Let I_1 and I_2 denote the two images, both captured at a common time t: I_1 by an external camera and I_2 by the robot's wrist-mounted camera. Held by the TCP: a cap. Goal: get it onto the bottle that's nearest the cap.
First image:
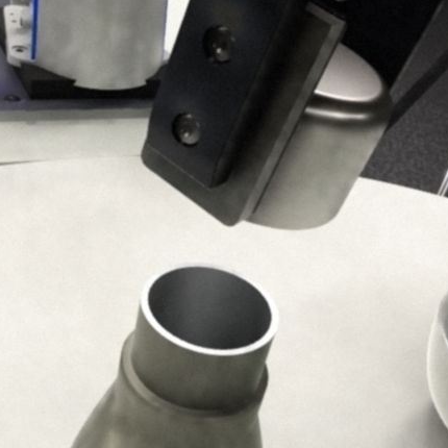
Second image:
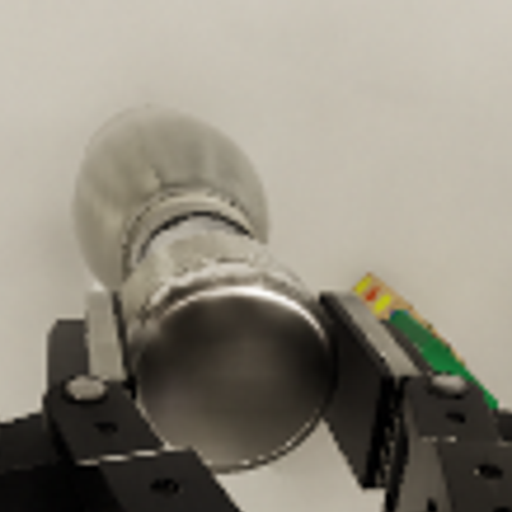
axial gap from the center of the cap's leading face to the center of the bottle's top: 36.6 mm
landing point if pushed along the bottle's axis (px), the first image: [210, 312]
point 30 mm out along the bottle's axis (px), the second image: [216, 309]
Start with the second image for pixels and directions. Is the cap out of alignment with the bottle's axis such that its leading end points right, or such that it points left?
left
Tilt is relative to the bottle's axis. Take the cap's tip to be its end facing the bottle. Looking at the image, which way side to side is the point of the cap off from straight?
Left
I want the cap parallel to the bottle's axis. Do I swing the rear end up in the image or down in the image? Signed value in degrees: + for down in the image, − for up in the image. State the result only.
-8
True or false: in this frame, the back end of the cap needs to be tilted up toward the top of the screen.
True
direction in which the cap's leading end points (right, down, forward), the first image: [-0.34, 0.75, 0.58]
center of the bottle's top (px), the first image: [210, 305]
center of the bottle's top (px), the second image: [200, 278]
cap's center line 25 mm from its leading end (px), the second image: [234, 382]
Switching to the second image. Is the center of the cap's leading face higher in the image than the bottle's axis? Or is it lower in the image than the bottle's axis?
lower
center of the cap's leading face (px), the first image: [245, 172]
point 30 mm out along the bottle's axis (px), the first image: [238, 194]
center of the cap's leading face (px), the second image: [209, 325]
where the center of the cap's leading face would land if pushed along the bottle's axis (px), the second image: [191, 283]
